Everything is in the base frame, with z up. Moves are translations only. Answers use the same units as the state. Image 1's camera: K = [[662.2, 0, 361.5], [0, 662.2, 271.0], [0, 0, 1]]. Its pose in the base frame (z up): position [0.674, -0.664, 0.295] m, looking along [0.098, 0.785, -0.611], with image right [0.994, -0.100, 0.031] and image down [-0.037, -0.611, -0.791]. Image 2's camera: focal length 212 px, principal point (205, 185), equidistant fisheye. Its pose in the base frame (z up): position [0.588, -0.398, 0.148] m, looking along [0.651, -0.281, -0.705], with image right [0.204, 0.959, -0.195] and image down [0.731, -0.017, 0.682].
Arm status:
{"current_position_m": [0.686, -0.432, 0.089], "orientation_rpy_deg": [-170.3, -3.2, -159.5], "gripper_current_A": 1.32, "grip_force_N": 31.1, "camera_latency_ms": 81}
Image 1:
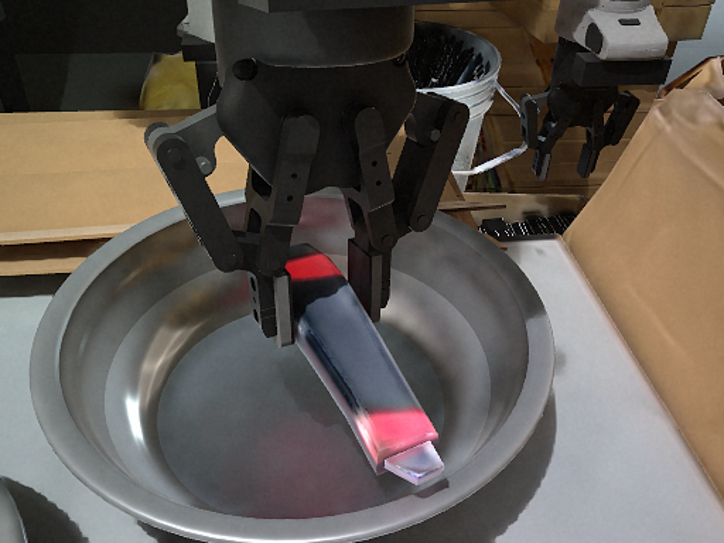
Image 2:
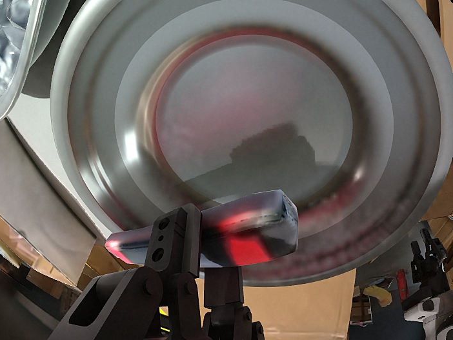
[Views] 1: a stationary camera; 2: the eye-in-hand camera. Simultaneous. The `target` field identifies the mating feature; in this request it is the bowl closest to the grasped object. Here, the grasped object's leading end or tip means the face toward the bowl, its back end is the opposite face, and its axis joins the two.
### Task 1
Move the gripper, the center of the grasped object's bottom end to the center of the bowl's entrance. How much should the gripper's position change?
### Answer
[-0.018, 0.039, -0.008]

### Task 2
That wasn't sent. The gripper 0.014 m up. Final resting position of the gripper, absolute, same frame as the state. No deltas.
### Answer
[0.686, -0.432, 0.103]
